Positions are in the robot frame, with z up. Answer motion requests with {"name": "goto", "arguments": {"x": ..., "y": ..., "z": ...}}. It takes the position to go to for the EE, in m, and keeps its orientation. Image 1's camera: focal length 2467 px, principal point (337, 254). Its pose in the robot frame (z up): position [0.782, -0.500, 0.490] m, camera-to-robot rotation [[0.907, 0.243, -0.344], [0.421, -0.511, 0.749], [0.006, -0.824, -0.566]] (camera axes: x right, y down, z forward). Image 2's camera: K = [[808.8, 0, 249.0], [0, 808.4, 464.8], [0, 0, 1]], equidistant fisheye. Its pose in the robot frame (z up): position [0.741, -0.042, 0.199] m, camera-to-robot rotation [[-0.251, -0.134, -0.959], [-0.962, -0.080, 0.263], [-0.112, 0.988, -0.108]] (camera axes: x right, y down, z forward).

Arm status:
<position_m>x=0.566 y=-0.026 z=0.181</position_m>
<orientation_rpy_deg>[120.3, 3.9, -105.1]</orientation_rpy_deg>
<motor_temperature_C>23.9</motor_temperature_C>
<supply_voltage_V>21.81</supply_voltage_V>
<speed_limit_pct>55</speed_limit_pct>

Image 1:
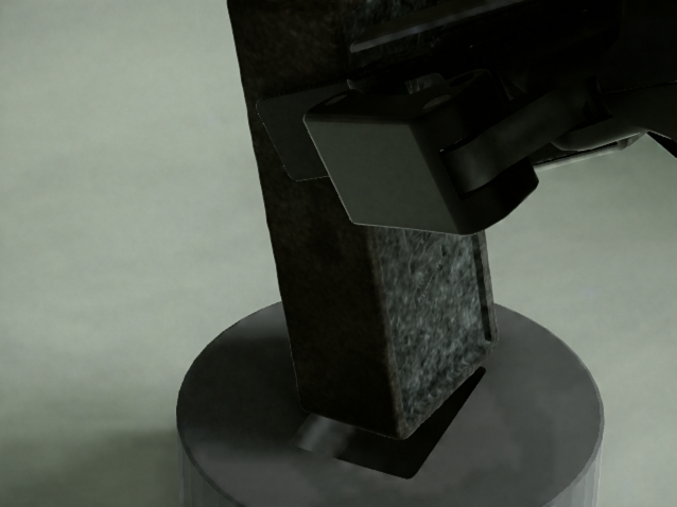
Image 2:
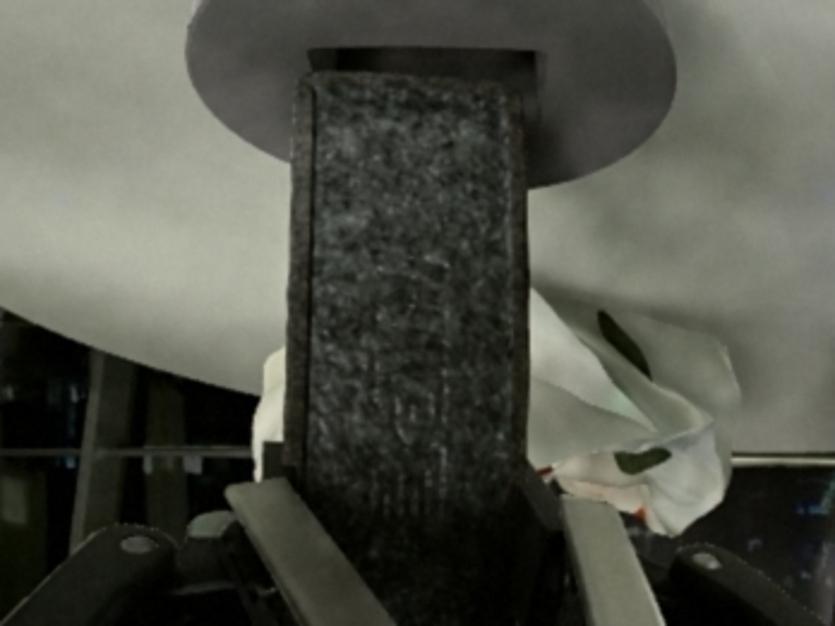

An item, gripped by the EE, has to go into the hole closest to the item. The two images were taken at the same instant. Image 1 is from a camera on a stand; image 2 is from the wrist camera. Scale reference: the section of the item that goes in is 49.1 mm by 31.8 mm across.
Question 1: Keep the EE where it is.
{"name": "goto", "arguments": {"x": 0.566, "y": -0.026, "z": 0.181}}
